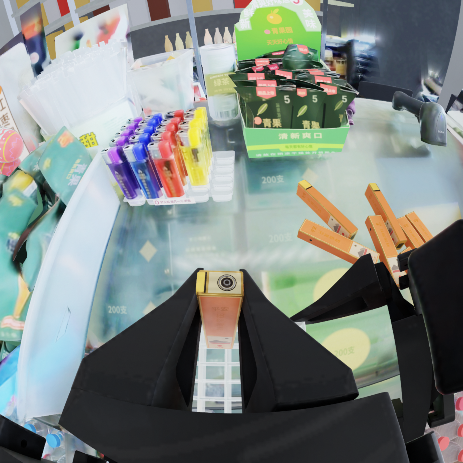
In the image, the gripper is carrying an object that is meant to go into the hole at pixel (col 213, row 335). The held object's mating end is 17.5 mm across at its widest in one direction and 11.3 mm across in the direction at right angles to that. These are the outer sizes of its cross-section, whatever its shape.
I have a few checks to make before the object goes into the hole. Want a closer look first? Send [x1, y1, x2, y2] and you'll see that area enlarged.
[160, 280, 260, 380]
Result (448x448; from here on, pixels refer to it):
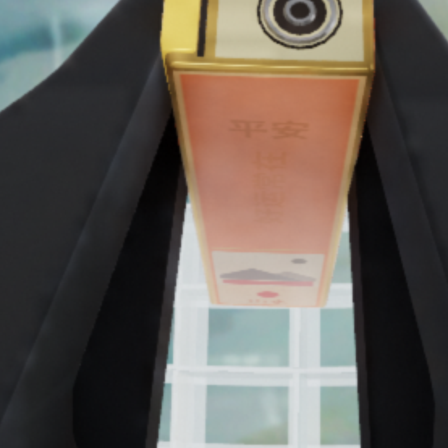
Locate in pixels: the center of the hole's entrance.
(238, 246)
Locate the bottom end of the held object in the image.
(268, 272)
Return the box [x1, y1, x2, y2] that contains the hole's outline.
[182, 208, 293, 284]
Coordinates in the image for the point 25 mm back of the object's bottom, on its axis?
(269, 221)
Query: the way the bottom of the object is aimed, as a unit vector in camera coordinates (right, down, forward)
[-0.04, 0.67, 0.74]
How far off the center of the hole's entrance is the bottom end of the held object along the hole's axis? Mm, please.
Unclear when looking along the axis: roughly 5 to 24 mm. A look from the side would help.
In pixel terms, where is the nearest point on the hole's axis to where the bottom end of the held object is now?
(226, 231)
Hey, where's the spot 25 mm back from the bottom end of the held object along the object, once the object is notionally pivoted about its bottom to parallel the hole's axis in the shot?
(244, 239)
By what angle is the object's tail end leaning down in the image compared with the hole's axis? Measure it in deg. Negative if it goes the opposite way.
-6
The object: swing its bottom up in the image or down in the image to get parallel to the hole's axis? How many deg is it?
6° up
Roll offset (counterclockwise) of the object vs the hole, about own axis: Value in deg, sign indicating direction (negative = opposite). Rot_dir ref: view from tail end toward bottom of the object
-1
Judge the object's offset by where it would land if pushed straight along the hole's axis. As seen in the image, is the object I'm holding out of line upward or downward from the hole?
downward
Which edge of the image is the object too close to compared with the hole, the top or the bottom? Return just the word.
bottom
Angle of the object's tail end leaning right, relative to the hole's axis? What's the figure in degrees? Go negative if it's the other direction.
7
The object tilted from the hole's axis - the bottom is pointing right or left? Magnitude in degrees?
7° left
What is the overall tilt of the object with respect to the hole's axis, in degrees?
9
